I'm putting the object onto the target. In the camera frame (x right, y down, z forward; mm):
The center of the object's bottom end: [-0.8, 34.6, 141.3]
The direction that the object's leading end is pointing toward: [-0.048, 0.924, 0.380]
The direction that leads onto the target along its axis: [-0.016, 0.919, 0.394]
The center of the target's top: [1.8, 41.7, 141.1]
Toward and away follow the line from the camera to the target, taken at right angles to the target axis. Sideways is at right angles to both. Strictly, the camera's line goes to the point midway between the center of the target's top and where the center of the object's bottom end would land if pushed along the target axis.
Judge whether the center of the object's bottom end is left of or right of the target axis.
Left
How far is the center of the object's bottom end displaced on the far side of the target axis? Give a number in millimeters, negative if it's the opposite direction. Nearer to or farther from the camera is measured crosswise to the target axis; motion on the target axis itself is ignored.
+3
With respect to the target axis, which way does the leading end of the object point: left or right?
Left
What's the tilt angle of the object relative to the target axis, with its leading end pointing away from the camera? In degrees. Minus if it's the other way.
-1
